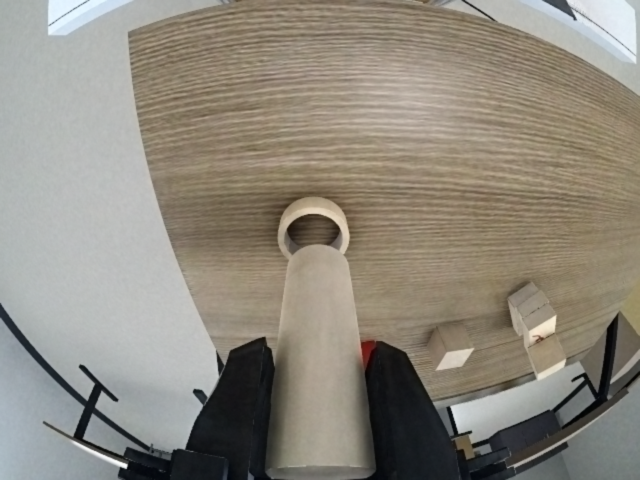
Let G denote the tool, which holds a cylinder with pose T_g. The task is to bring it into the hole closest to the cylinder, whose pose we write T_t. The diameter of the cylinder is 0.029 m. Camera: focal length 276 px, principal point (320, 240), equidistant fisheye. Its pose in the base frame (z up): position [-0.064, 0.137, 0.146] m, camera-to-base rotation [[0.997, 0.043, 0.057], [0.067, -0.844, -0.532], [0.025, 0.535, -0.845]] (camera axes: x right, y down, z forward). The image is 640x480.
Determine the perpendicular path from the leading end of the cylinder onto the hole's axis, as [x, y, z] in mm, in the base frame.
[-1.9, -2.0, 0.0]
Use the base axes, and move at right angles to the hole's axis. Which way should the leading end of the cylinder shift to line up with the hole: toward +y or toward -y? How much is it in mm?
-y, 2.0 mm
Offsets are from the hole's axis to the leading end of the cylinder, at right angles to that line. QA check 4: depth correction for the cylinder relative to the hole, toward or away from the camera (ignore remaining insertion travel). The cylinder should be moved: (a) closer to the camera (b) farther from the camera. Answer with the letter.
b
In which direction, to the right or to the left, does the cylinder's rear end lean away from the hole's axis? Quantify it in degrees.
Left, 1 degree
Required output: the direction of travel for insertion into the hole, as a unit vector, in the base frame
[0.00, 0.00, -1.00]
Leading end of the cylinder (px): (318, 270)
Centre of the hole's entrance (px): (313, 239)
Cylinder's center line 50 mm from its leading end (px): (318, 359)
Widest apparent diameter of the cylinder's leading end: 61 px
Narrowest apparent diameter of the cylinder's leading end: 49 px
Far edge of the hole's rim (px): (314, 263)
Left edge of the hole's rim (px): (284, 240)
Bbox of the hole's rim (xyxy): [284, 214, 342, 263]
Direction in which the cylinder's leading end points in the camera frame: [-0.01, -0.51, 0.86]
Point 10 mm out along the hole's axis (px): (313, 250)
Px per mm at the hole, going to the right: 1.8
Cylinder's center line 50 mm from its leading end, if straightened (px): (321, 361)
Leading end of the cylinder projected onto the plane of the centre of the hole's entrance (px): (317, 237)
